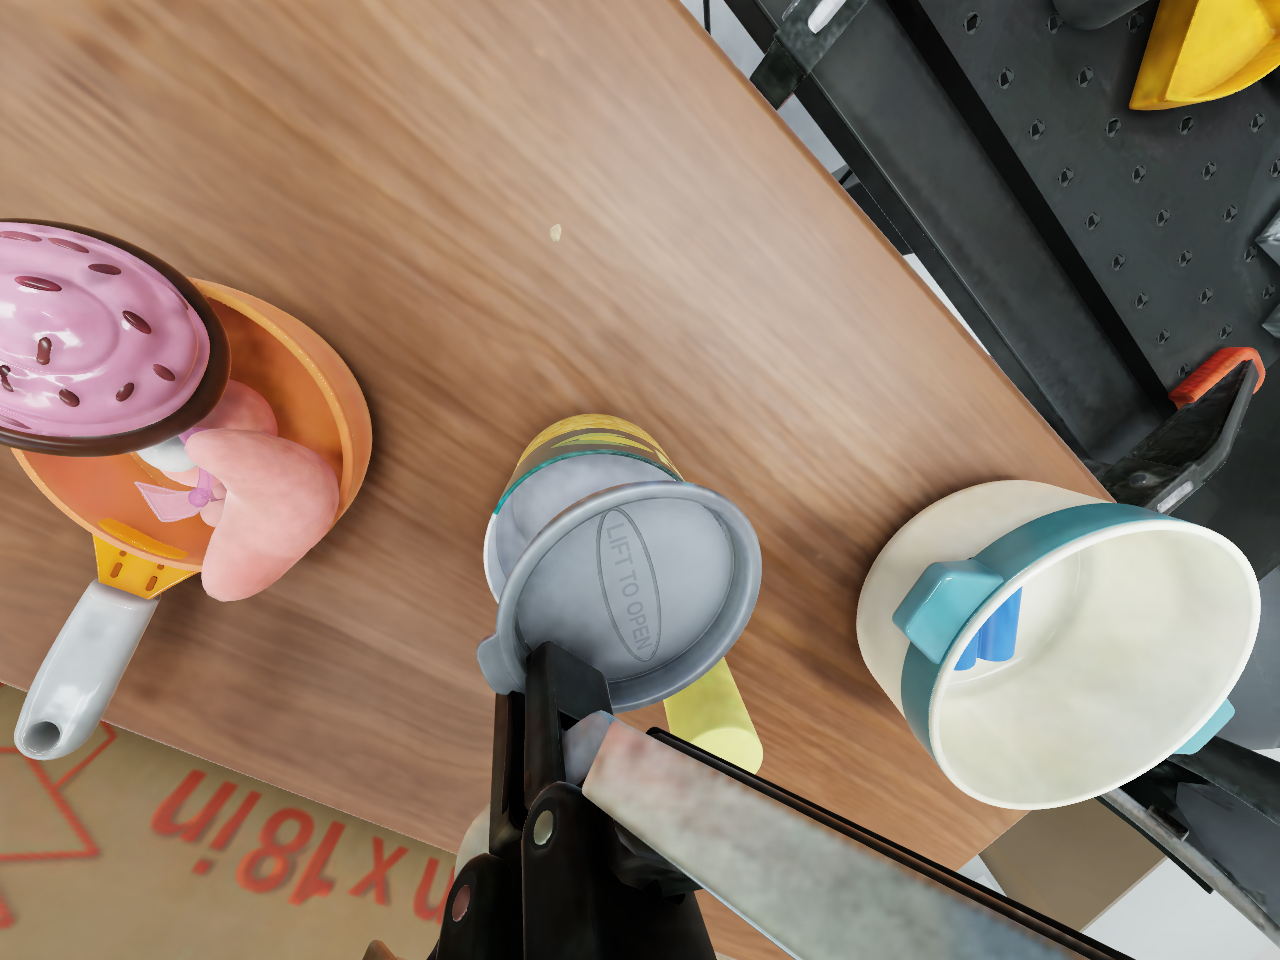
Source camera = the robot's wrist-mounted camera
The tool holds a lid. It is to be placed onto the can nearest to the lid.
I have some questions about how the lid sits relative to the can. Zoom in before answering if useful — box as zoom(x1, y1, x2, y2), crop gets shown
zoom(370, 280, 880, 790)
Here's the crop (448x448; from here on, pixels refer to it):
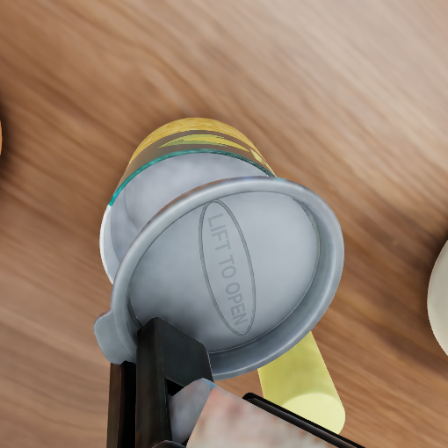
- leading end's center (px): (228, 270)
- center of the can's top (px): (202, 244)
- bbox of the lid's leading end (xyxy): [121, 175, 320, 352]
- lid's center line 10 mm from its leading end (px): (240, 292)
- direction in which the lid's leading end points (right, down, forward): [-0.32, -0.38, 0.87]
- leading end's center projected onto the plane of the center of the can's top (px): (223, 244)
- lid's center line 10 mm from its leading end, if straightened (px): (232, 291)

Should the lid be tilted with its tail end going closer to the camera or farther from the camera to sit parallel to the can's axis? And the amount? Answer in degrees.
6 degrees closer

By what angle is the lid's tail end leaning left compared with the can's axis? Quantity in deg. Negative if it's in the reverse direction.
-12

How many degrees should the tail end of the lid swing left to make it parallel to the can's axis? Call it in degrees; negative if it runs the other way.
12
